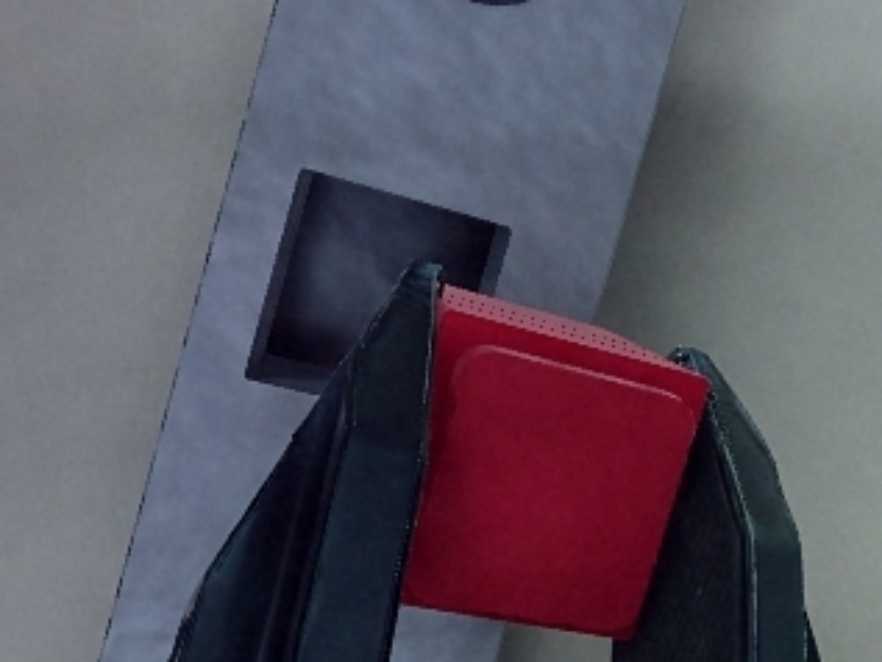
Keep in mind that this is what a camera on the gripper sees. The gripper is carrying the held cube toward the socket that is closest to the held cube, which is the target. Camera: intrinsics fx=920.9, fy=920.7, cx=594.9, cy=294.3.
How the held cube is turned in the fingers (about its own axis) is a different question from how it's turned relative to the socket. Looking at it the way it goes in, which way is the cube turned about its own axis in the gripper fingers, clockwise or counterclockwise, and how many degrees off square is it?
2° counterclockwise

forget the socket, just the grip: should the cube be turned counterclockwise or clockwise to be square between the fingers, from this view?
clockwise

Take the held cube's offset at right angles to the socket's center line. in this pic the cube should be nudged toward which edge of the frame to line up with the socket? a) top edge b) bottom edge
a

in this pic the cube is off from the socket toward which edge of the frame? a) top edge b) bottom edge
b

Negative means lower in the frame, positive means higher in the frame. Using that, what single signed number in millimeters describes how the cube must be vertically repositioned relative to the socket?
+14.5 mm

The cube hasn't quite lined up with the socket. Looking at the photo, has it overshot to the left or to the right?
It has overshot to the right.

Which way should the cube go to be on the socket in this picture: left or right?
left

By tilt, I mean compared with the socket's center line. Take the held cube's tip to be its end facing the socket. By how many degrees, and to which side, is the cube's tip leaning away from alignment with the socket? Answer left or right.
6 degrees, left
